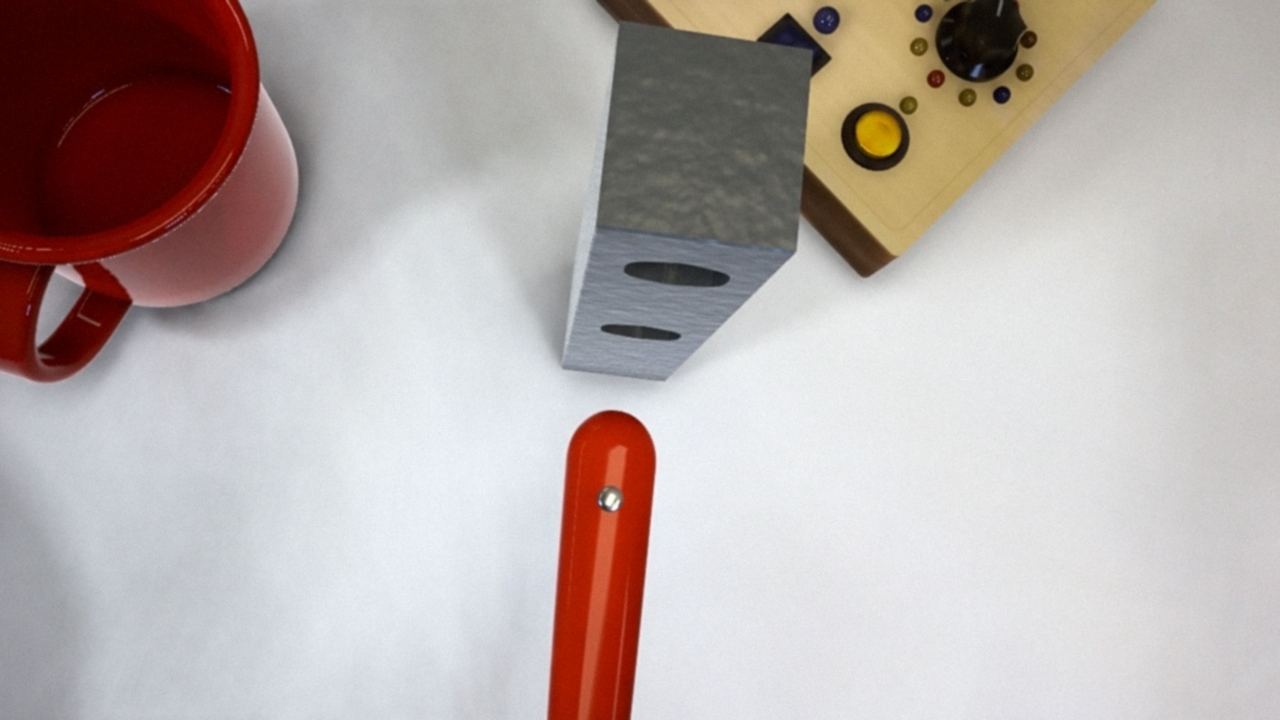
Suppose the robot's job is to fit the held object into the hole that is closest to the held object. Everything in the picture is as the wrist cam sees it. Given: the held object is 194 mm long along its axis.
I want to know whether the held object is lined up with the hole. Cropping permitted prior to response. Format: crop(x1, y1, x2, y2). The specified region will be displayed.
crop(320, 60, 980, 720)
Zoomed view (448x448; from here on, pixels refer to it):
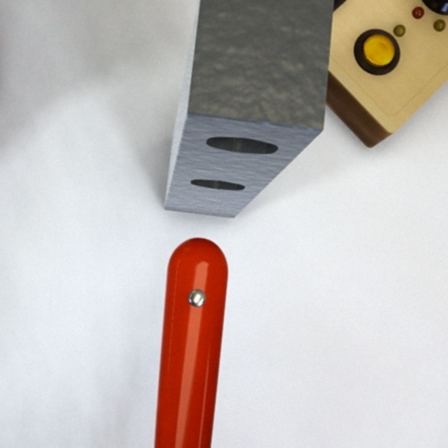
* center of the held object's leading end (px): (200, 237)
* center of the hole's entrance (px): (242, 145)
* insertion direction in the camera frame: [0.10, -0.98, 0.17]
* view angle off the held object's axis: 83°
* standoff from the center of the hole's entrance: 2.62 cm
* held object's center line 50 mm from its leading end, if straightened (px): (181, 416)
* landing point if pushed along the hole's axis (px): (210, 150)
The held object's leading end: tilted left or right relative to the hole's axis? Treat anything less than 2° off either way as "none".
none
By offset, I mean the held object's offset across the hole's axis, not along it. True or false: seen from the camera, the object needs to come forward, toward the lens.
True
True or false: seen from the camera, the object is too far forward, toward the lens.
False
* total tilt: 1°
